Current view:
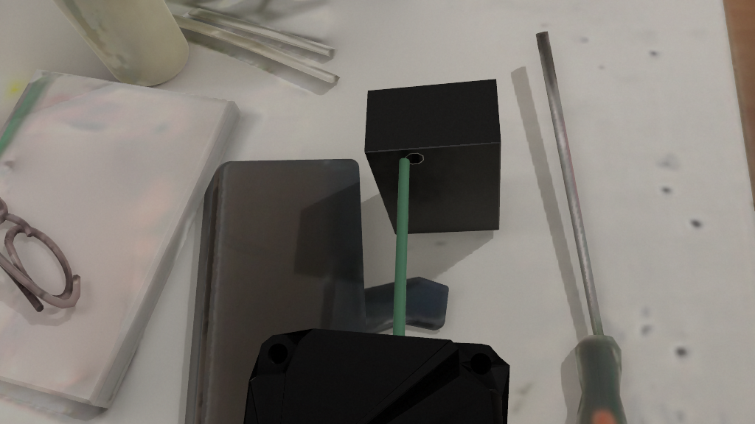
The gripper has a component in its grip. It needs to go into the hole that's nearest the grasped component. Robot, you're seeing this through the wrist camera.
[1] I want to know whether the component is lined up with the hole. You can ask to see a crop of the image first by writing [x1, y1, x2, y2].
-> [350, 140, 450, 240]
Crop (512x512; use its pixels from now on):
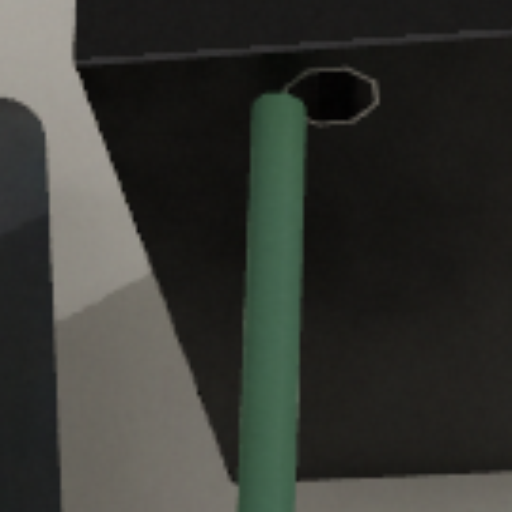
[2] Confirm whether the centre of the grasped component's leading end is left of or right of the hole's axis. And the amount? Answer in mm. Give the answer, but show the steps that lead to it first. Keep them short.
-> Leading end at (279, 108), hole at (331, 96)
Gap along the axis ≈ 2.4 mm
Pushed straight in, it lands at (280, 84)
Its miss has a component of 51.8 px left
Scale that way ≈ 11.71 px/mm
Offset = 51.8 / 11.71 = 4.4 mm
Final answer: Left, 4.4 mm
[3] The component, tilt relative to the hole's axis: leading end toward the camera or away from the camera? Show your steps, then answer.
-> If it were straight, the component would be seen about 58° from end-on
It's seen about 55° from end-on
Its back end leans 58 - 55 = 3° toward the camera, so its leading end points away from the camera
Final answer: Away
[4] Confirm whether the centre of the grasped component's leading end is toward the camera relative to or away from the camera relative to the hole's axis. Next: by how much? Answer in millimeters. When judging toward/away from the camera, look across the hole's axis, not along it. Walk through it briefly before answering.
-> Leading end at (279, 108), hole at (331, 96)
Gap along the axis ≈ 2.4 mm
Pushed straight in, it lands at (280, 84)
Its miss has a component of 12.1 px toward the camera
Scale that way ≈ 6.26 px/mm
Offset = 12.1 / 6.26 = 1.9 mm
Final answer: Toward, 1.9 mm
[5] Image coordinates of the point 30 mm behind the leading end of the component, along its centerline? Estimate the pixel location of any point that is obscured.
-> (269, 417)
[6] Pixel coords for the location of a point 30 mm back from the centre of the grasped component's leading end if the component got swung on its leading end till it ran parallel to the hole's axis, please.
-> (274, 424)
